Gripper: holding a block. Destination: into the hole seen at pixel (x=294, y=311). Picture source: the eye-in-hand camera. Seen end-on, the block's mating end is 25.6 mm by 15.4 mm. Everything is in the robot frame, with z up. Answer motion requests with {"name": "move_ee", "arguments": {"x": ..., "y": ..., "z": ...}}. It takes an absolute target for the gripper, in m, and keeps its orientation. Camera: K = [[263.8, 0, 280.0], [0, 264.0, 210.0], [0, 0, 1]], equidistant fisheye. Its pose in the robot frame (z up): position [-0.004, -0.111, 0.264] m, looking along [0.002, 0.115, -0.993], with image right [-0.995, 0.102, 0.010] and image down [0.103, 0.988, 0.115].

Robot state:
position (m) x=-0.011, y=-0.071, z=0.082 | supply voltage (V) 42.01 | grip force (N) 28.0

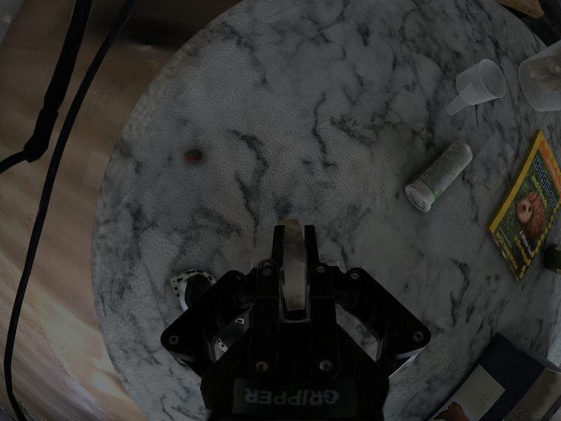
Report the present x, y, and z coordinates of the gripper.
x=-0.011, y=-0.071, z=0.082

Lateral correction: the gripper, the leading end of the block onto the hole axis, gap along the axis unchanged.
{"name": "move_ee", "arguments": {"x": -0.010, "y": -0.066, "z": 0.091}}

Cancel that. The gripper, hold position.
{"name": "move_ee", "arguments": {"x": -0.011, "y": -0.071, "z": 0.082}}

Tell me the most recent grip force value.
28.0 N
